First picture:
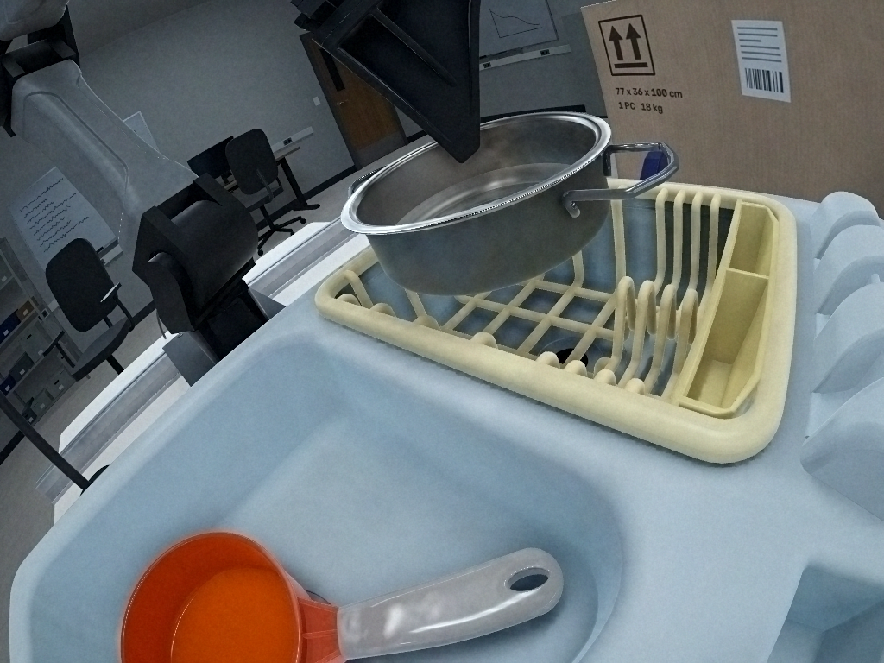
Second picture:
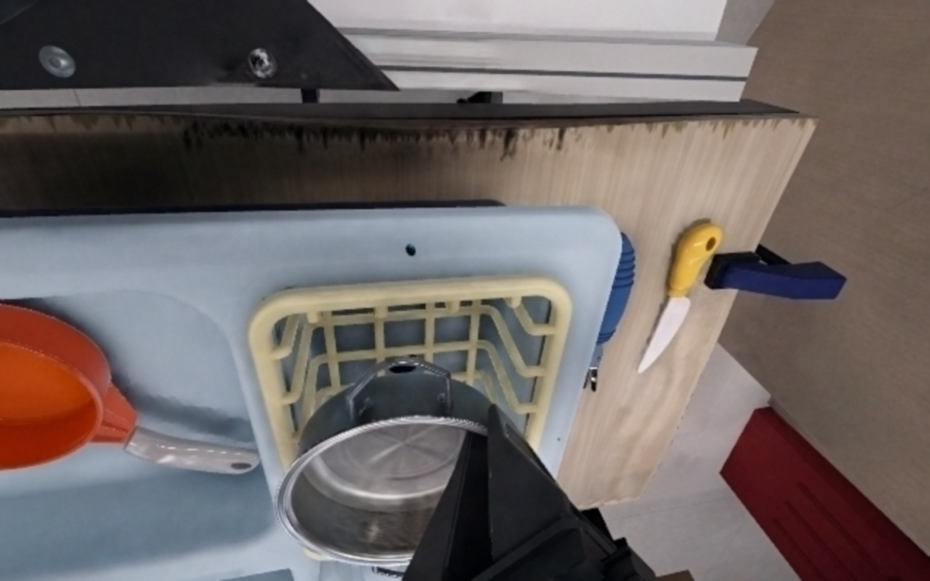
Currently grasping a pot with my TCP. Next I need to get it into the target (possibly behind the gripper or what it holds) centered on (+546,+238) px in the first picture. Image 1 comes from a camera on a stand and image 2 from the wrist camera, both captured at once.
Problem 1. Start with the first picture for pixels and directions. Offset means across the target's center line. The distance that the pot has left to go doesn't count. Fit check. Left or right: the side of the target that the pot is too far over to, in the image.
Left
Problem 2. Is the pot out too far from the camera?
Yes
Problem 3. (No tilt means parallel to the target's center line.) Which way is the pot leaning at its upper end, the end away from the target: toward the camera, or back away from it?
Toward the camera
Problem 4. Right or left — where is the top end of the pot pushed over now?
It is pushed over to the left.
